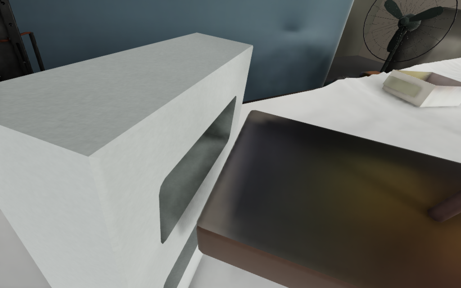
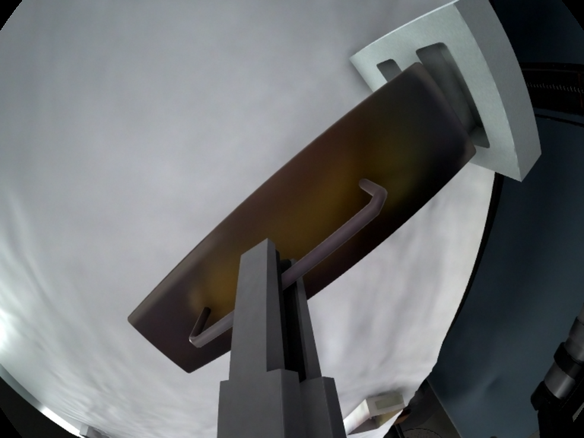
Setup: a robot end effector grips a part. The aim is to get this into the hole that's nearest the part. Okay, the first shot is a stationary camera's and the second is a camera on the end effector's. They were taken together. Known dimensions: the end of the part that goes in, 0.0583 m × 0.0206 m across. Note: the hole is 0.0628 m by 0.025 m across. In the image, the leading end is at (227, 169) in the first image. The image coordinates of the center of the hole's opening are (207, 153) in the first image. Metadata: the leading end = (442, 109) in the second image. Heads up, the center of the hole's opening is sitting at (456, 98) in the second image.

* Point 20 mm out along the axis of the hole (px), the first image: (260, 170)
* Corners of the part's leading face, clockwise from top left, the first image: (250, 107), (245, 139), (196, 251), (192, 225)
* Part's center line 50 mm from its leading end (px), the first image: (363, 212)
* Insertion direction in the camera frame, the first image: [-0.94, -0.29, 0.17]
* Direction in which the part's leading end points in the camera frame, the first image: [-0.94, -0.28, 0.19]
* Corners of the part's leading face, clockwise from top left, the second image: (403, 71), (420, 59), (478, 151), (457, 151)
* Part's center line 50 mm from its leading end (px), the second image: (381, 162)
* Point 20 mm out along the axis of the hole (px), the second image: (434, 116)
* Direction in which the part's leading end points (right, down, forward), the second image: [0.76, -0.64, -0.15]
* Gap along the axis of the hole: 7.6 mm
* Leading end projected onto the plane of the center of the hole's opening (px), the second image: (450, 102)
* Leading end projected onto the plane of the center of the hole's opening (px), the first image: (208, 163)

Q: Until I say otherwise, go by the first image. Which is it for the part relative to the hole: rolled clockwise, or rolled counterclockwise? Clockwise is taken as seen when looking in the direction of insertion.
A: Counterclockwise

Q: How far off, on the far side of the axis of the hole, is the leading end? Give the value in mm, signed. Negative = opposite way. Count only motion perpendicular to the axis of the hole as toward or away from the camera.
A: 6.6

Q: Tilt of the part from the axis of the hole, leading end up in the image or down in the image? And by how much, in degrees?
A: Down, 1°
